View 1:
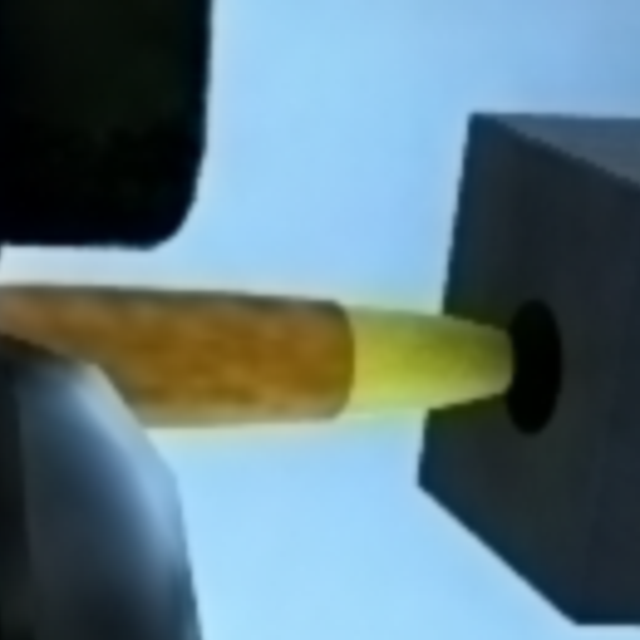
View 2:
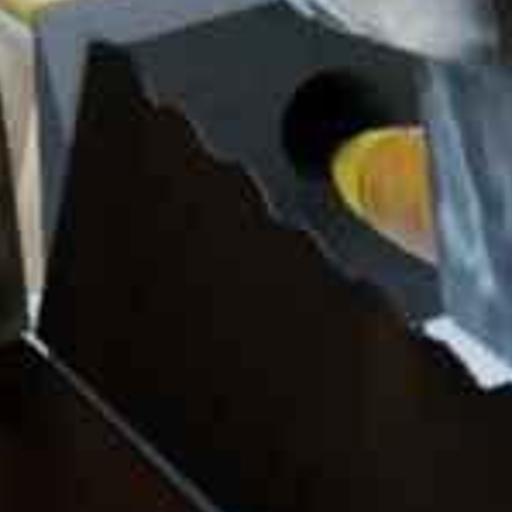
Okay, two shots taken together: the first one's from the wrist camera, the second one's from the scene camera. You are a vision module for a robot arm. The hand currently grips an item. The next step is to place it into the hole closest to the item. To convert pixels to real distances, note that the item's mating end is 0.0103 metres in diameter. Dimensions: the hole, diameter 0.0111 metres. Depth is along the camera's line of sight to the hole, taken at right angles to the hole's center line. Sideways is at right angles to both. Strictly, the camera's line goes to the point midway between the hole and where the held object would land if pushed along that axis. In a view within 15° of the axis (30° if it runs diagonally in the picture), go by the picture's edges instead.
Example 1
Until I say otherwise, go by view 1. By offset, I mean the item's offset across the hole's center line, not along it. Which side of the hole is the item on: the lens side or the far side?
the far side
